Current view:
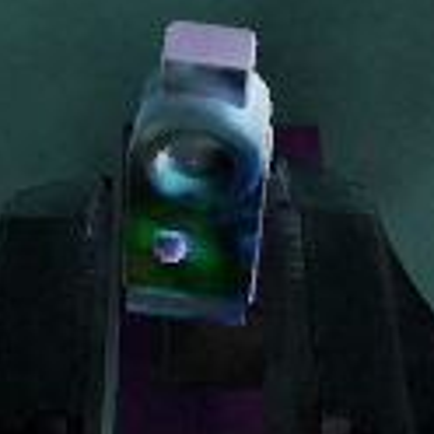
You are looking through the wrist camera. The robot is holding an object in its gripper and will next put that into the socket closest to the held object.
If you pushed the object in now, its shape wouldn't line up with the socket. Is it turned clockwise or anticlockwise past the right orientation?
It's turned clockwise past it.

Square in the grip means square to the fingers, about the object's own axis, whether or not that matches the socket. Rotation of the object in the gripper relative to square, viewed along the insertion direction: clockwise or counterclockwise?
Clockwise

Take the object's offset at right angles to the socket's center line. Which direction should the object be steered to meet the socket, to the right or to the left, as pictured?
It should be steered to the right.

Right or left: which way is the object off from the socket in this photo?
It's off to the left.

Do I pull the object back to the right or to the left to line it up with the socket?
right
